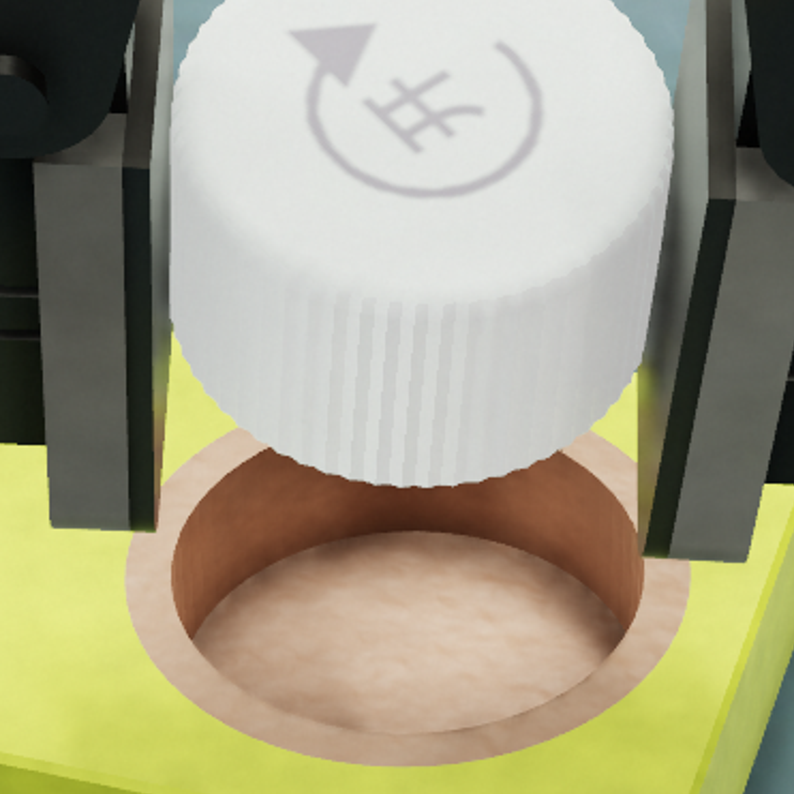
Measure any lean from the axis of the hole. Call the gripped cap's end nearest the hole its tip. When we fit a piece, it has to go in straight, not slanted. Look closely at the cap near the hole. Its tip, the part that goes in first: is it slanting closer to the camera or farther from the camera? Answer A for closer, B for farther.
B
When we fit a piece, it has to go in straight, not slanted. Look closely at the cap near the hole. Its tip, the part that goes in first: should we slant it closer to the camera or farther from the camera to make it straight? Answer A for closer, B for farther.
A
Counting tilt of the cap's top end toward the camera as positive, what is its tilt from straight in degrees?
13°
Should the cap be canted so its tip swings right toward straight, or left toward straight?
Right
